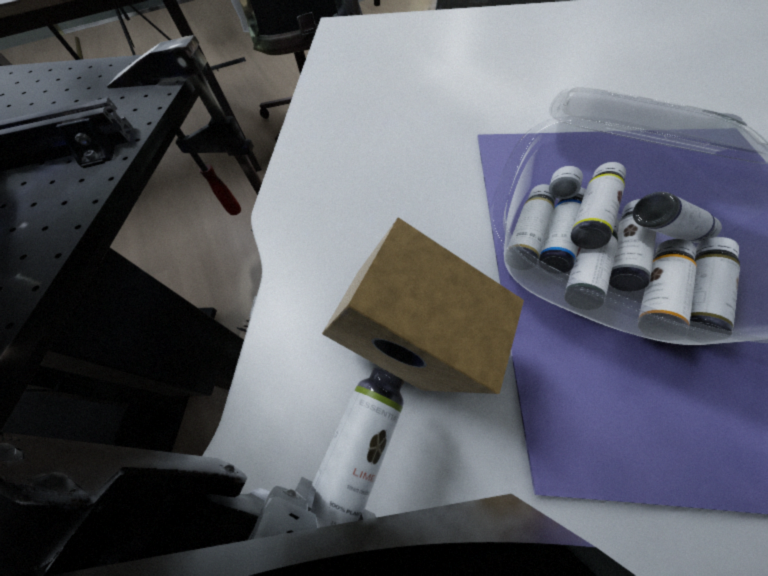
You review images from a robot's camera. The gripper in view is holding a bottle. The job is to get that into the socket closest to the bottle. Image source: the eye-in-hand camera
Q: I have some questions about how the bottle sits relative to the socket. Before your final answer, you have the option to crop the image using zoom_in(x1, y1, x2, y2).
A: zoom_in(230, 270, 510, 550)
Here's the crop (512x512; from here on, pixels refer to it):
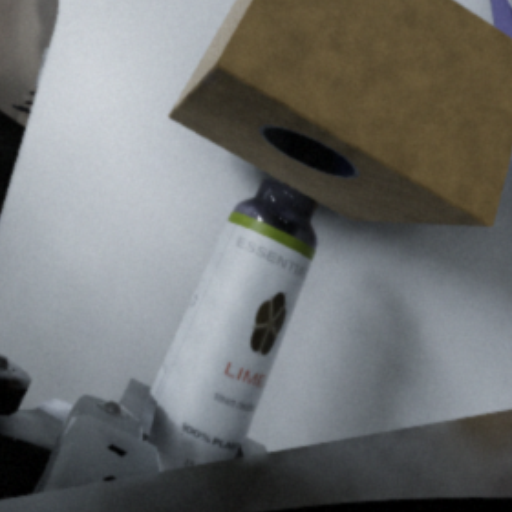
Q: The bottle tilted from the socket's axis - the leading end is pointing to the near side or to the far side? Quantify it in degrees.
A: 1 deg to the near side
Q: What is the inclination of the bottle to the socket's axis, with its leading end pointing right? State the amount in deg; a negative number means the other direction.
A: -1
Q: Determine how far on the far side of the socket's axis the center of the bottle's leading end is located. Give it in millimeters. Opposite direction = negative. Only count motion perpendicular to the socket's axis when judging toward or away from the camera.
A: 2.1
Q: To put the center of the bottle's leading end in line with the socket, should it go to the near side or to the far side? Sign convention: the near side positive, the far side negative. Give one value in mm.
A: 2.1
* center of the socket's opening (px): [307, 152]
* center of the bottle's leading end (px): [289, 192]
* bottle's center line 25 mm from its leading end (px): [249, 289]
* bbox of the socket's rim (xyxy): [263, 127, 354, 176]
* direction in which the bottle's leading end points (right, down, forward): [0.40, -0.82, 0.41]
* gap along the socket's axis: 11.2 mm
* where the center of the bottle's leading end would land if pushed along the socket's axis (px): [306, 154]
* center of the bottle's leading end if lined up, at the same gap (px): [290, 191]
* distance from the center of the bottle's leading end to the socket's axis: 2.1 mm
